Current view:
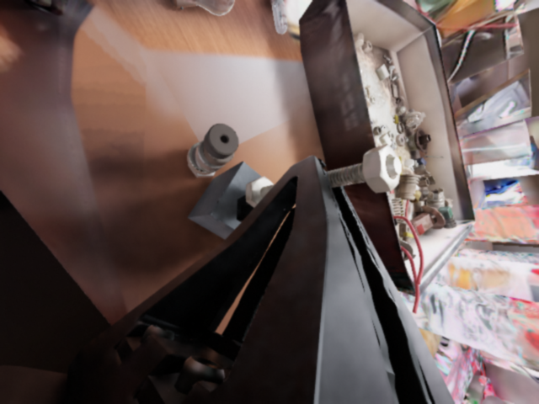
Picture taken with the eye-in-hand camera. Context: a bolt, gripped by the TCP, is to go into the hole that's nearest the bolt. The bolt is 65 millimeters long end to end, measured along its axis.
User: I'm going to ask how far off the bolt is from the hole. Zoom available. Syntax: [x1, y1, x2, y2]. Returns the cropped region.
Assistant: [210, 130, 360, 280]
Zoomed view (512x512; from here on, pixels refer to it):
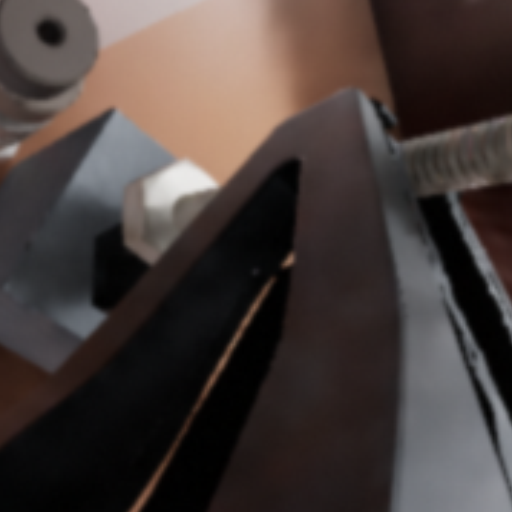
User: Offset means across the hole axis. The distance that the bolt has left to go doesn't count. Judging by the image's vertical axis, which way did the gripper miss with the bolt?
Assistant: Up
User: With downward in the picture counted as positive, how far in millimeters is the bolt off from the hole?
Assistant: -7.7 mm
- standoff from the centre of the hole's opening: 8.4 mm
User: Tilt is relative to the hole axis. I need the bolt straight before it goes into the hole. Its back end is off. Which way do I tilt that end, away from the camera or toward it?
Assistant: Toward the camera.
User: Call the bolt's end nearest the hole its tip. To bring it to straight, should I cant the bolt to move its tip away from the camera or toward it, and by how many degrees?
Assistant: Tip away from the camera, 3°
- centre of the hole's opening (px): (145, 272)
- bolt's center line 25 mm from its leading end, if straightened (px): (267, 194)
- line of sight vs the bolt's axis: 34 degrees
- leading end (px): (164, 219)
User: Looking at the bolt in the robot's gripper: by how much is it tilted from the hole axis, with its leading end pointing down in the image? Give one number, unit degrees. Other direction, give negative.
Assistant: -1
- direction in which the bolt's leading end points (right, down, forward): [-0.60, 0.08, 0.80]
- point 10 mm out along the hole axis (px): (177, 269)
